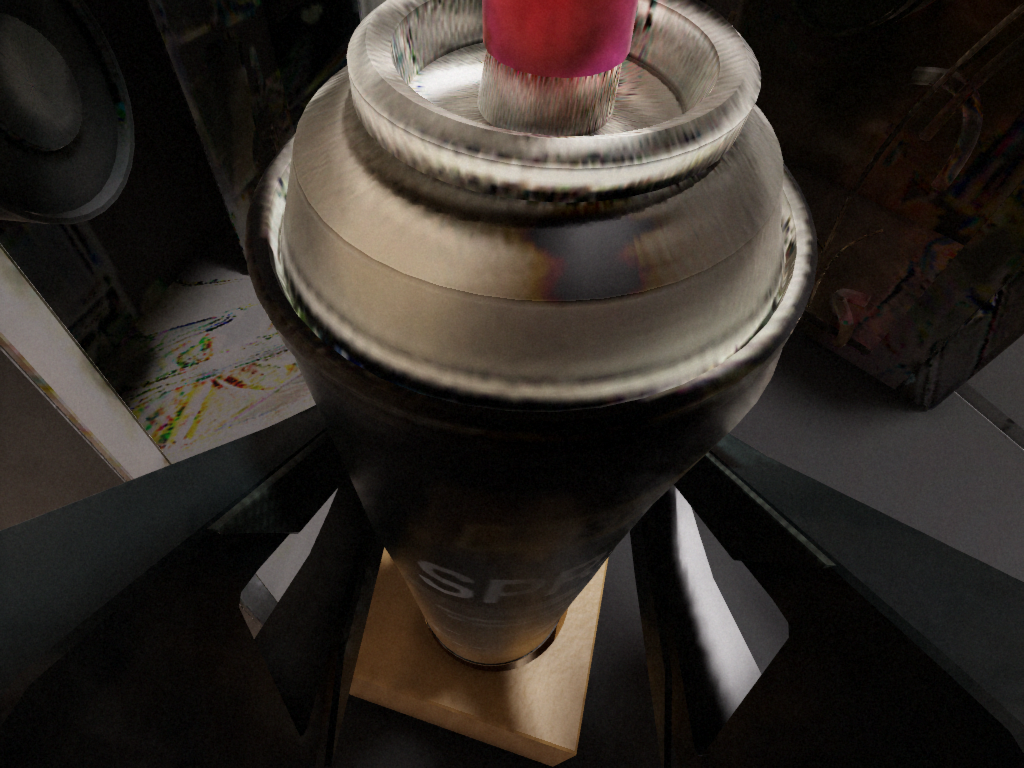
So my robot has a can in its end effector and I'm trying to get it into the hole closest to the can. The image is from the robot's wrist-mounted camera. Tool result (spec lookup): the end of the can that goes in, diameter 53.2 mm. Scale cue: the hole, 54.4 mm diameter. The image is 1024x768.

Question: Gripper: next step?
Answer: Swing the can's top 7° away from the camera, pivoting on its bottom. Move the can 0.9 mm right and 0.8 mm towards the camera. Then slide it straight in.
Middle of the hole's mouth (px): [495, 586]
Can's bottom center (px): [493, 581]
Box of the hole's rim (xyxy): [420, 516, 569, 671]
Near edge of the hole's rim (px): [486, 671]
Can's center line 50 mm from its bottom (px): [498, 541]
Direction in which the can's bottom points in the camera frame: [-0.06, 0.55, 0.83]
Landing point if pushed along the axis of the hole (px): [493, 584]
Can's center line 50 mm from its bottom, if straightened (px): [500, 521]
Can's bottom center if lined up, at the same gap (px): [495, 584]
